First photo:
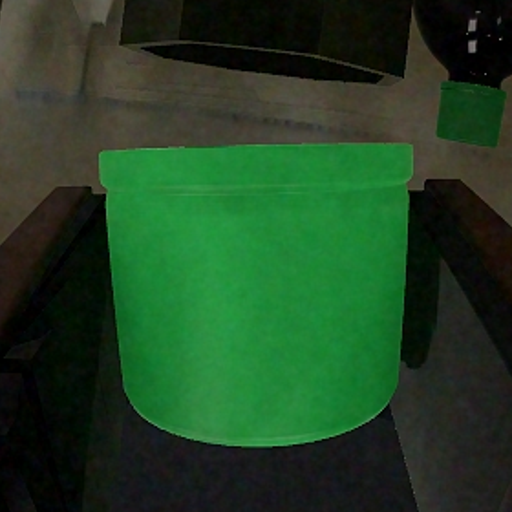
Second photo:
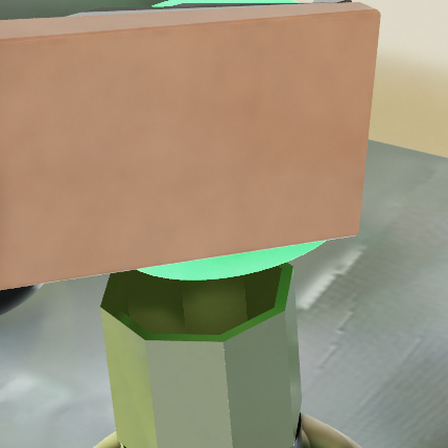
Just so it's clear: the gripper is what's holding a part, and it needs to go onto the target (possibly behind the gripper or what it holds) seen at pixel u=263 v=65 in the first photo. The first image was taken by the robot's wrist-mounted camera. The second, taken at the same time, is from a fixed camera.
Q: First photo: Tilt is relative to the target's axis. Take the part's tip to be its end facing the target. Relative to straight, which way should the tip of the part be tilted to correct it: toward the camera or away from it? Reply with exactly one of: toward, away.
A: toward
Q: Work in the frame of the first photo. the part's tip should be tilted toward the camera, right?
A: yes
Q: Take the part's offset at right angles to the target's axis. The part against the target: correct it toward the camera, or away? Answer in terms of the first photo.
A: toward the camera
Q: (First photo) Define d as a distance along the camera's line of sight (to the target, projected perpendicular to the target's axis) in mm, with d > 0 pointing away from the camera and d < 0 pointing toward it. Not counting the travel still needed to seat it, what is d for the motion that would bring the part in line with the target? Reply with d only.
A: -6
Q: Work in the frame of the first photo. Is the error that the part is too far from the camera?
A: Yes
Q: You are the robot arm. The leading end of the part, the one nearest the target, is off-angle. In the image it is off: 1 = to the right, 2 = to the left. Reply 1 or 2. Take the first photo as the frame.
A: 2
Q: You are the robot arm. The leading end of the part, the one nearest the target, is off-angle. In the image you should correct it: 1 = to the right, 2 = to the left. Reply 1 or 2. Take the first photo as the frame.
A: 1
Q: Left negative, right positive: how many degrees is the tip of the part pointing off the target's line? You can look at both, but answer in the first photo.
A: -8.5°
